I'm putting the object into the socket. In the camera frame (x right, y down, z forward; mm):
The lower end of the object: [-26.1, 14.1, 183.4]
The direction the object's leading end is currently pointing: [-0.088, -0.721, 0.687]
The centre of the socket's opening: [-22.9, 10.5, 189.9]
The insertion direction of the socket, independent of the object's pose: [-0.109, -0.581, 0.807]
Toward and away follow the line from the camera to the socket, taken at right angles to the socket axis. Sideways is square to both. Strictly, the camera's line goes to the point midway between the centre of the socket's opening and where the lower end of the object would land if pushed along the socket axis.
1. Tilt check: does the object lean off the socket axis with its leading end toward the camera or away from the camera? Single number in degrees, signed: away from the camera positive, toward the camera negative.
-11
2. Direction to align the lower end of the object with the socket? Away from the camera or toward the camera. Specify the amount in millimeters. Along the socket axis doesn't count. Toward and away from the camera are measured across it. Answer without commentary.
away, 0.6 mm
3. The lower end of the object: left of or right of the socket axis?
left
